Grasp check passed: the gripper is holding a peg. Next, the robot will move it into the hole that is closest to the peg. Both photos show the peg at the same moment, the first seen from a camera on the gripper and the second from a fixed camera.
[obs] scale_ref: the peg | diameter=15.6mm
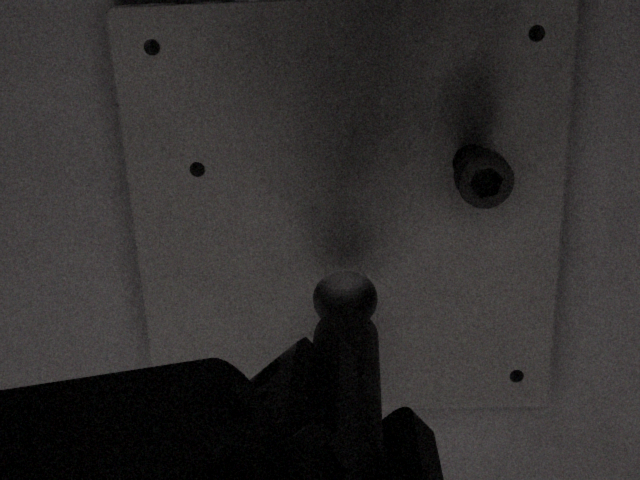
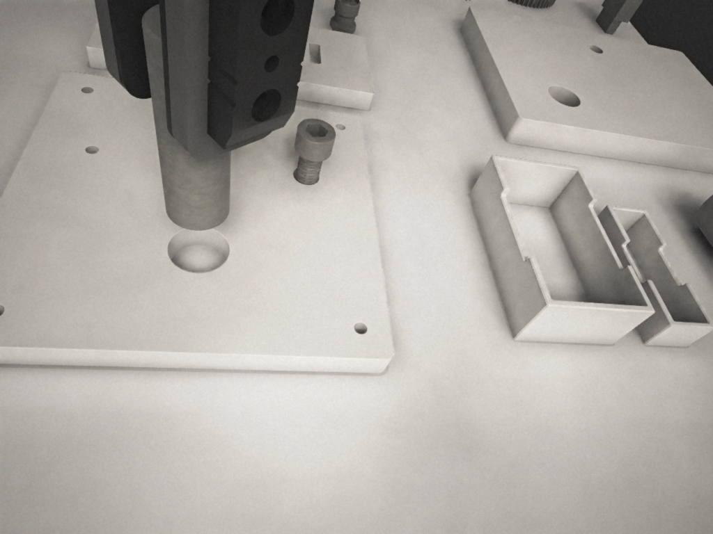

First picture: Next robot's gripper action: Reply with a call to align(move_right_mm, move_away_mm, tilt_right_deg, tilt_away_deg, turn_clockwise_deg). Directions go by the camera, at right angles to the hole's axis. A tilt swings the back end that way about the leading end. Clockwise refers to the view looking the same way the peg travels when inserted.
align(-0.3, -1.6, 1, -1, 0)
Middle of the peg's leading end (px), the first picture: (346, 337)
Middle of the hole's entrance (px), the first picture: (345, 299)
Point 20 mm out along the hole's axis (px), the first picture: (344, 334)
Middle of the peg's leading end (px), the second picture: (198, 208)
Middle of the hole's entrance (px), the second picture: (199, 248)
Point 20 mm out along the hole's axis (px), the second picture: (197, 199)
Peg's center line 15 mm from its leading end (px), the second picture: (196, 164)
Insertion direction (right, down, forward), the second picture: [-0.23, 0.59, 0.77]
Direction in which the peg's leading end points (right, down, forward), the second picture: [-0.22, 0.58, 0.78]
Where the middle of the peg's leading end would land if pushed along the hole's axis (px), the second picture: (199, 253)
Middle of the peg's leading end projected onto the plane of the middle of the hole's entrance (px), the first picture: (346, 305)
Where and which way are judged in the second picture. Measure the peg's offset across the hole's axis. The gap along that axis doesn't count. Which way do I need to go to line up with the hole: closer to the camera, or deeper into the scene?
Deeper into the scene.
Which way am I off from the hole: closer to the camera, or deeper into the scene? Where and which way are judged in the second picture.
Closer to the camera.
